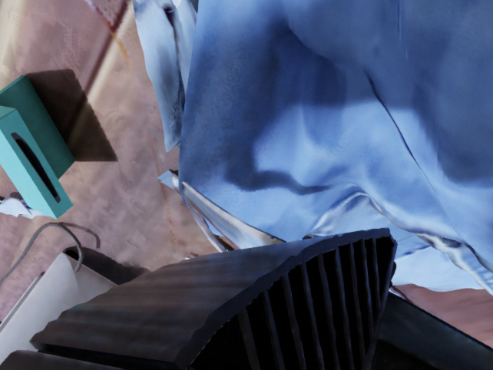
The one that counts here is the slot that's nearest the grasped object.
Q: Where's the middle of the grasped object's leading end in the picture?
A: (199, 223)
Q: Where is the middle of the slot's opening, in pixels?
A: (39, 168)
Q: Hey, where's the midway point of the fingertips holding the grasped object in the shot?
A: (352, 294)
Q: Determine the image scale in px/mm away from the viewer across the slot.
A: 1.7
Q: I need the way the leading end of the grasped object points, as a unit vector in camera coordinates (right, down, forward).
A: [-0.41, -0.02, 0.91]
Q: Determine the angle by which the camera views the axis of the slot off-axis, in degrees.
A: 31
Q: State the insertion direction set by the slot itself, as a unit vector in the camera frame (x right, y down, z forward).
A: [-0.80, -0.16, 0.58]
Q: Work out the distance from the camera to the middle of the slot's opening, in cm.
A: 25.3 cm
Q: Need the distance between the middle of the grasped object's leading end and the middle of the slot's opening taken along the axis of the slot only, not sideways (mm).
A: 114.5
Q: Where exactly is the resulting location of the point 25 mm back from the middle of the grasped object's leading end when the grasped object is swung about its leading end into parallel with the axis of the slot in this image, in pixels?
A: (250, 241)
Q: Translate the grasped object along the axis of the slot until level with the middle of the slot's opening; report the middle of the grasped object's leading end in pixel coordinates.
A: (45, 171)
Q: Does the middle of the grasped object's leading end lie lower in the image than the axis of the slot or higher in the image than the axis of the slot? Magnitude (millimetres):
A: 0.2 mm lower
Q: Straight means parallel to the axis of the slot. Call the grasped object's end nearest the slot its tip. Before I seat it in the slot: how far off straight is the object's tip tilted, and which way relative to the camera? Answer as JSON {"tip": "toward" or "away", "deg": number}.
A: {"tip": "away", "deg": 31}
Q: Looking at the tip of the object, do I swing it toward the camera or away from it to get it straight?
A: Toward
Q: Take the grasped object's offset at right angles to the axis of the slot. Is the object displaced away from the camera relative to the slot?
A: Yes
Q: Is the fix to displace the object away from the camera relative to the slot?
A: No
